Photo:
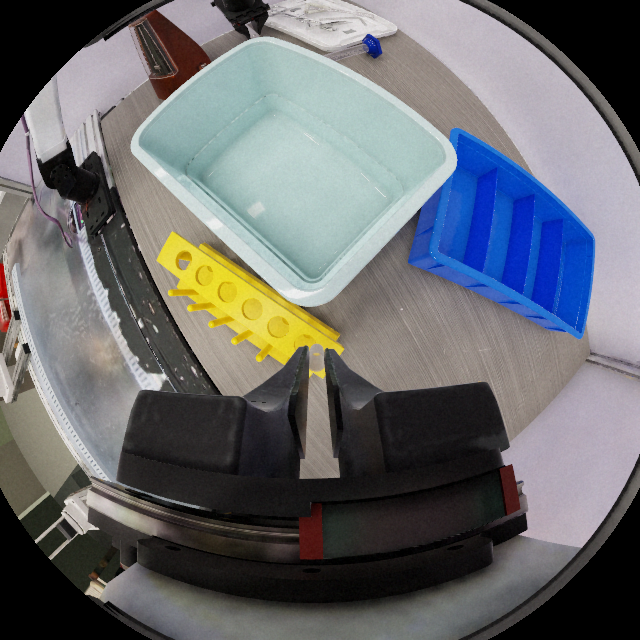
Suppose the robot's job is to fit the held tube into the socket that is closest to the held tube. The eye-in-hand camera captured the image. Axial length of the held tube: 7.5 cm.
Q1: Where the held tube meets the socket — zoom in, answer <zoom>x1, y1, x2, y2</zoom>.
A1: <zoom>280, 280, 380, 380</zoom>
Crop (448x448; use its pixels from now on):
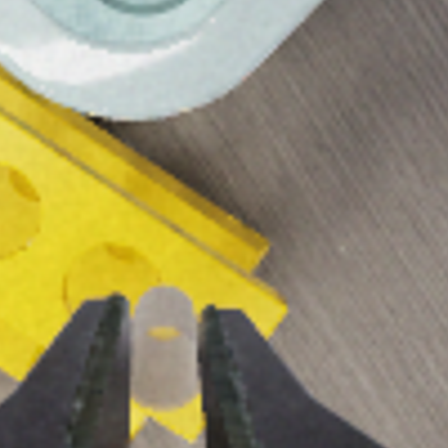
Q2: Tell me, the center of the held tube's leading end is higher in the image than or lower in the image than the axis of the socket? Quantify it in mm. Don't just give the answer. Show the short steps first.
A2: Leading end at [164, 311], socket at [111, 292]
Gap along the axis ≈ 25.0 mm
Pushed straight in, it lands at [166, 285]
Its miss has a component of 6.8 px toward the top of the picture
Scale that way ≈ 4.44 px/mm
Offset = 6.8 / 4.44 = 1.5 mm
Final answer: 1.5 mm higher
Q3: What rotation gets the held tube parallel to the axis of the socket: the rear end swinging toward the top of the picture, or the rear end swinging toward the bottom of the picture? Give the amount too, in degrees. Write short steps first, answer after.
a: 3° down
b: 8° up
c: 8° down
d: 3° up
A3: Leading end at [164, 311]
50 mm back along its center line: [163, 343]
If it were straight, that would be at [160, 385]
The difference has a component of 41.2 px toward the top of the picture
At about 6.24 px/mm, that's 41.2 / 6.24 = 6.6 mm
Its rear end leans asin(6.6 / 50) = 8° that way, so its leading end points toward the bottom of the picture
Final answer: c
